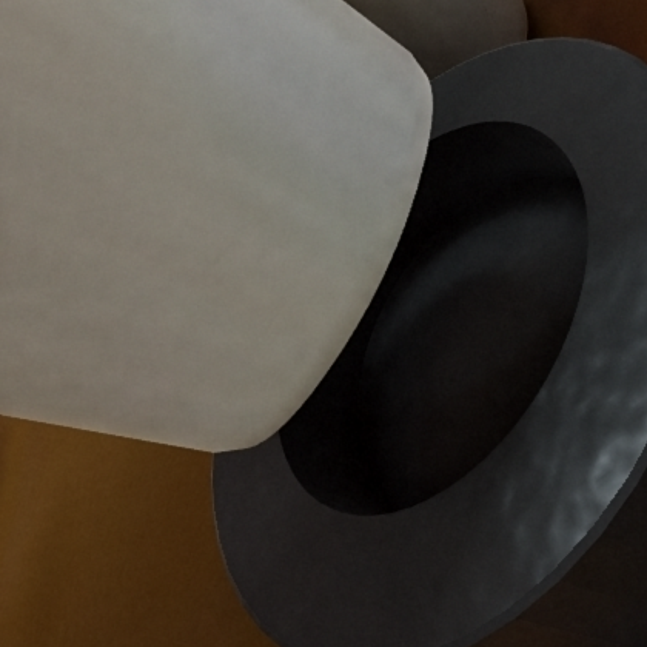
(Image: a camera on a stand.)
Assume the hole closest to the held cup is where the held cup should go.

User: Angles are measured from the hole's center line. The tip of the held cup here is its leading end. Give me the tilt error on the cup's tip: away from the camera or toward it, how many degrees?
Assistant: Toward the camera, 13°
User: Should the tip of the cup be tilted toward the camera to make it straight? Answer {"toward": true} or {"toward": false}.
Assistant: {"toward": false}
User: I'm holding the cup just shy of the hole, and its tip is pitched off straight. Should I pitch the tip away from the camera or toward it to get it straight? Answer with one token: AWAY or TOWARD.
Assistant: AWAY
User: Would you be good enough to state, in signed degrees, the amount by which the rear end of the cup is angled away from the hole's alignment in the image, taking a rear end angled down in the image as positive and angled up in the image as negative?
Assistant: +6°
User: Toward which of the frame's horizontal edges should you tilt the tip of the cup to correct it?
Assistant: Toward the bottom edge
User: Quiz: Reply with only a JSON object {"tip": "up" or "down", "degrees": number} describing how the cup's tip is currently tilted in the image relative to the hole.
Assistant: {"tip": "up", "degrees": 6}
